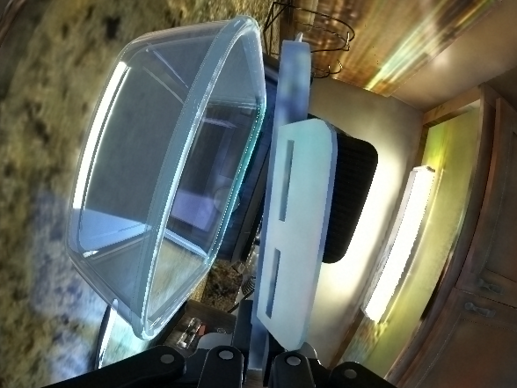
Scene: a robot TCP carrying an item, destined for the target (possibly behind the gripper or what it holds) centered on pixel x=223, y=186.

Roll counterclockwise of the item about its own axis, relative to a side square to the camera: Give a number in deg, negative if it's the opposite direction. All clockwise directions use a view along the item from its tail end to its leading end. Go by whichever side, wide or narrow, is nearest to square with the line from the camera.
6

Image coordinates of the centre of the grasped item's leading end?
[266, 202]

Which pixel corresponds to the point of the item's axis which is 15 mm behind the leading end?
[288, 204]

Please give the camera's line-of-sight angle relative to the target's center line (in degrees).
79

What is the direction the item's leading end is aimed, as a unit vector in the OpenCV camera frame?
[-0.99, -0.12, 0.04]

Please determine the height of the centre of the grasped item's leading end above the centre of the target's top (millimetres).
29.1

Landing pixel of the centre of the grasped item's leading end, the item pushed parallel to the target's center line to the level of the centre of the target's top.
[227, 188]

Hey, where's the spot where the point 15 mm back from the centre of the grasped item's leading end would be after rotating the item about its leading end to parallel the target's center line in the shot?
[287, 209]
